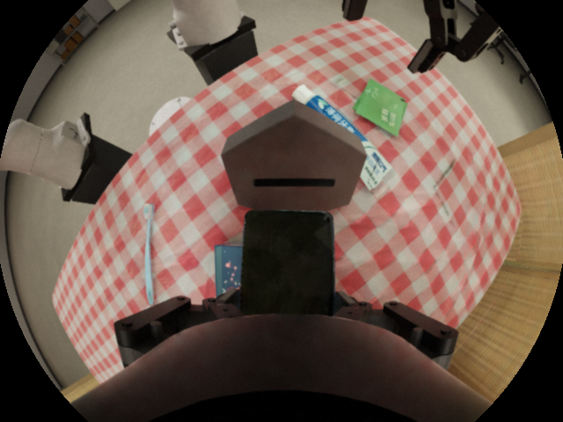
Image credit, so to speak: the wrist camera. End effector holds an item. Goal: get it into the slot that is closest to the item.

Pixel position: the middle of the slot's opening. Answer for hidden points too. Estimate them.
(294, 182)

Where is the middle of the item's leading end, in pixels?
(288, 211)

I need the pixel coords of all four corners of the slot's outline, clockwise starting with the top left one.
(252, 179), (336, 179), (334, 186), (253, 186)

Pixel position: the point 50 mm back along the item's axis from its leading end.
(287, 270)

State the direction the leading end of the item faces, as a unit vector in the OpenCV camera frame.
[0.03, -0.93, 0.37]

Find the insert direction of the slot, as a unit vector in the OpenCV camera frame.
[0.03, -0.83, 0.56]

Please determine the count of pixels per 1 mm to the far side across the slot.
0.7

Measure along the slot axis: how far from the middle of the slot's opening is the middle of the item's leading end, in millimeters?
32.8 mm

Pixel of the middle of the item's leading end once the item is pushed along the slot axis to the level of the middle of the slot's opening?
(288, 182)

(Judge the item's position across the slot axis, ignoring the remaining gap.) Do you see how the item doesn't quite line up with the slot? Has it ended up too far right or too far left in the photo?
It's ended up too far left.

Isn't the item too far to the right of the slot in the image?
No

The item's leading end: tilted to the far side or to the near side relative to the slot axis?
near side

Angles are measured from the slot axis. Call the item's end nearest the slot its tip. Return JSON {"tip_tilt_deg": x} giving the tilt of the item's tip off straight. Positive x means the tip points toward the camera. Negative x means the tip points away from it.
{"tip_tilt_deg": 12.4}

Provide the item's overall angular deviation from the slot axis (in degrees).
12.4 degrees
